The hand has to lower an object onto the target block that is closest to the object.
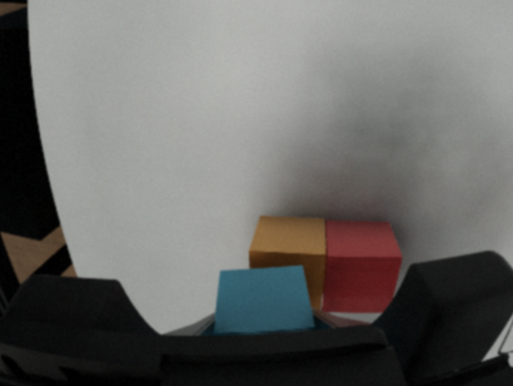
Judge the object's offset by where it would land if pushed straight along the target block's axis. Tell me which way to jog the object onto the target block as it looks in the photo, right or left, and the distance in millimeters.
Right, 10 millimeters
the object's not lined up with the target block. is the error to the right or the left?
to the left
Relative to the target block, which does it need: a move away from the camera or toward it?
toward
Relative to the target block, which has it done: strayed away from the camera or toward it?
away
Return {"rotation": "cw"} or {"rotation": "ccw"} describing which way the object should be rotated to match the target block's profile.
{"rotation": "cw"}
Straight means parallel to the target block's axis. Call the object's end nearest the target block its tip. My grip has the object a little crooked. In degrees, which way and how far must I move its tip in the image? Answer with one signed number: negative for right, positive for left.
-10°
